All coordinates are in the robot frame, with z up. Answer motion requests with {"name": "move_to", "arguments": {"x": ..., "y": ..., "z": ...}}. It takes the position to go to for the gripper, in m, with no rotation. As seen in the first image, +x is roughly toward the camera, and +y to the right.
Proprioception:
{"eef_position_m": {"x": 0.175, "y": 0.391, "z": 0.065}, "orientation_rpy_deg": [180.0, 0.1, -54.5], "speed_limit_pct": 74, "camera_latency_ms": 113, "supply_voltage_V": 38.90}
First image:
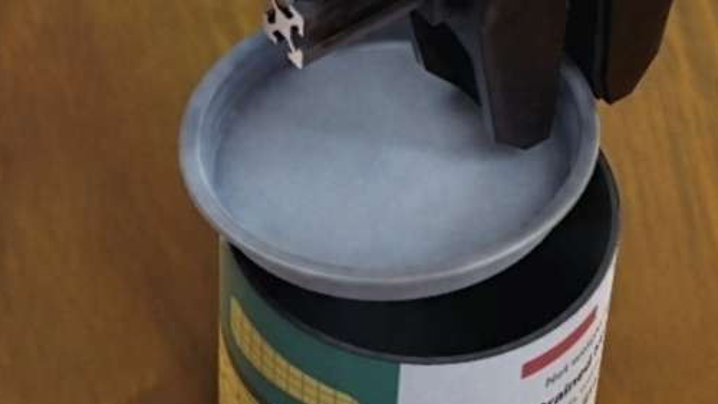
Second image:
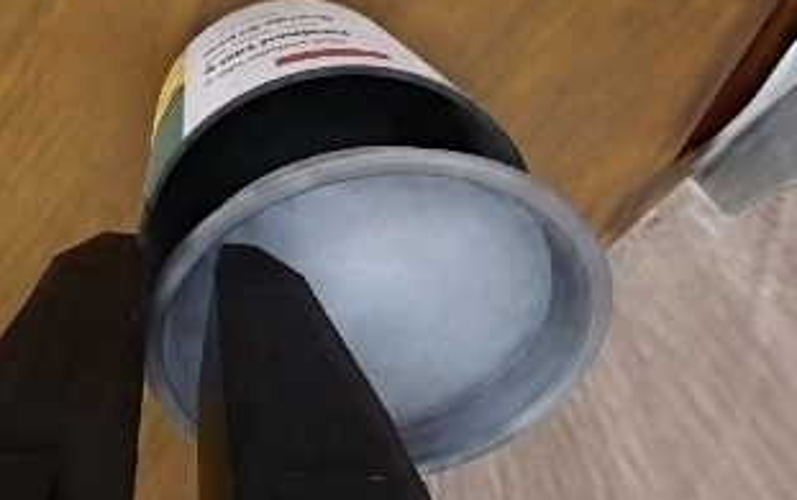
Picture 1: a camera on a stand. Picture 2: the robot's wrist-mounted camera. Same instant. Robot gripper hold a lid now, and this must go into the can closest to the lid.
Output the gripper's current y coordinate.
0.391
